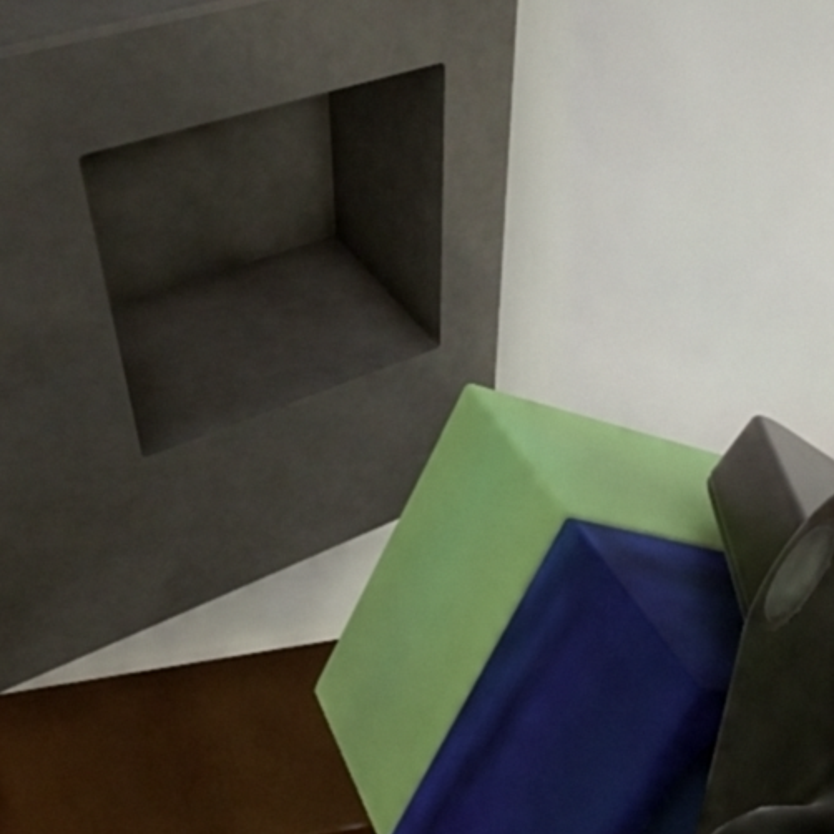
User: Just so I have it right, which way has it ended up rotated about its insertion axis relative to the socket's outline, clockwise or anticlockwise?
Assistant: Clockwise
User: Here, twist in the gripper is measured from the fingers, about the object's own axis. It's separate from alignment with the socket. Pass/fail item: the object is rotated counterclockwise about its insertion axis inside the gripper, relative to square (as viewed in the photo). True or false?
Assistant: True
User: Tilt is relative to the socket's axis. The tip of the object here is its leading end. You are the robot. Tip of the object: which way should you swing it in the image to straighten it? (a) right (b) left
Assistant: b
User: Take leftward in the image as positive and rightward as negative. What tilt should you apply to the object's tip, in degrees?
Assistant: 5°
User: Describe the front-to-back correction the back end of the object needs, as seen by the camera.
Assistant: Leaning away from the camera
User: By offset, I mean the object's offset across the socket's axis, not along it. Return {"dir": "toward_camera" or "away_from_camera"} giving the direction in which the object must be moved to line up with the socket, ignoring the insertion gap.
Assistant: {"dir": "toward_camera"}
